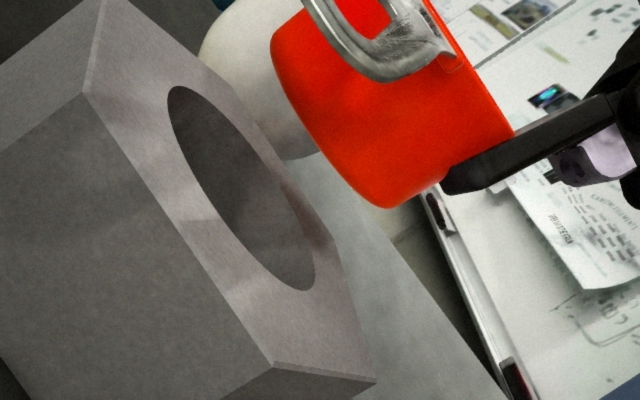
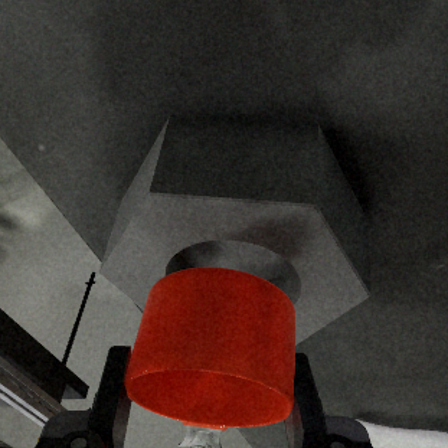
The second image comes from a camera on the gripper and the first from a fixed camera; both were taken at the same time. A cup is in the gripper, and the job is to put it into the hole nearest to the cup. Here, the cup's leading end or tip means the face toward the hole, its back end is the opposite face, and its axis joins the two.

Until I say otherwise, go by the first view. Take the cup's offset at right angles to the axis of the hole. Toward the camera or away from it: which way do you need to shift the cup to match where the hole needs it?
Toward
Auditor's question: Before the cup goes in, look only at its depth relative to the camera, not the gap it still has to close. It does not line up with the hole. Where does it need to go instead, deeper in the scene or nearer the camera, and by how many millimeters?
Nearer the camera, 17.5 mm
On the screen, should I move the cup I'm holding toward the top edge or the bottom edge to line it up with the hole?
bottom
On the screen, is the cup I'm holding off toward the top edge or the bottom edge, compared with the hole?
top
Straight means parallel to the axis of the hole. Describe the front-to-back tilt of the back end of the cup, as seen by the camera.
Leaning toward the camera
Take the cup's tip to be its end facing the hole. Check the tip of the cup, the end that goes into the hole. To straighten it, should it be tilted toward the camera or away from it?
Toward the camera
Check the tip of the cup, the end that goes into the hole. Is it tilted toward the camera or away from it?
Away from it
